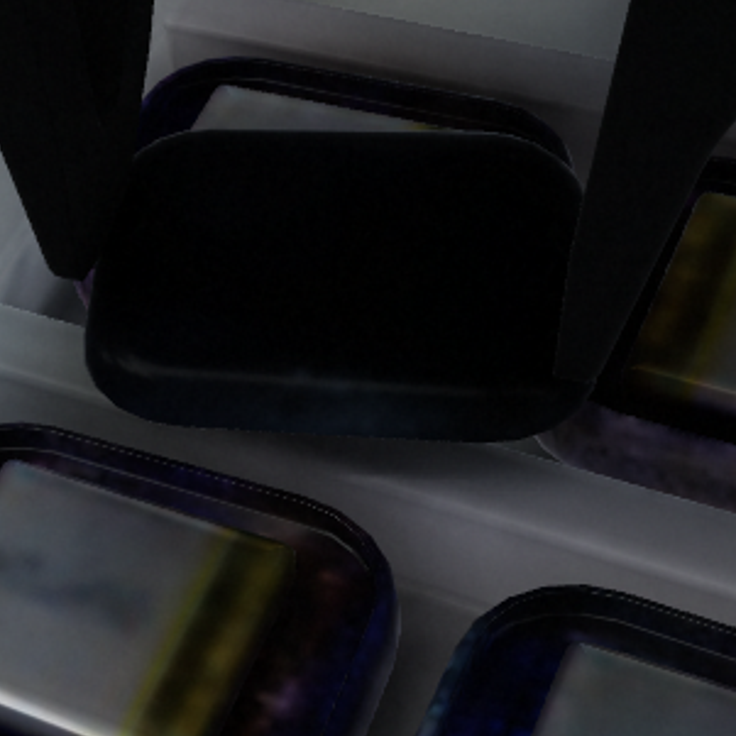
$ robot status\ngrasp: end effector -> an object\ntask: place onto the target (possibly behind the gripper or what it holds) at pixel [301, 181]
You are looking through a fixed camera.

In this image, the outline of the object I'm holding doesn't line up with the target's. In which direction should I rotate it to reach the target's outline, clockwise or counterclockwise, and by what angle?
Clockwise, 18°.

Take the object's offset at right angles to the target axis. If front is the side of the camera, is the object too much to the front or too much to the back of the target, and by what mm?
Too much to the front, 18.9 mm.

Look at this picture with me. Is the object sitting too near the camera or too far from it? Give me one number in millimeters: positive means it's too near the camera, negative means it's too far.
+18.9 mm

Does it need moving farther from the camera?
Yes.

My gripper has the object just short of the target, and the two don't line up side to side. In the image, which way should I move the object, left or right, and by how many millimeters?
Left, 3.1 mm

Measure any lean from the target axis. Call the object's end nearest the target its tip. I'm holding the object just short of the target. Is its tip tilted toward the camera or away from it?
Away from the camera.

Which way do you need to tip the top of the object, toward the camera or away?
away

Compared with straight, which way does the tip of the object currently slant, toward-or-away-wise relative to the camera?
Away from the camera

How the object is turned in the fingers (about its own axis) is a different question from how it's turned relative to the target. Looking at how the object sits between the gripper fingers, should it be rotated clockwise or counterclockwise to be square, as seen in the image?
Clockwise
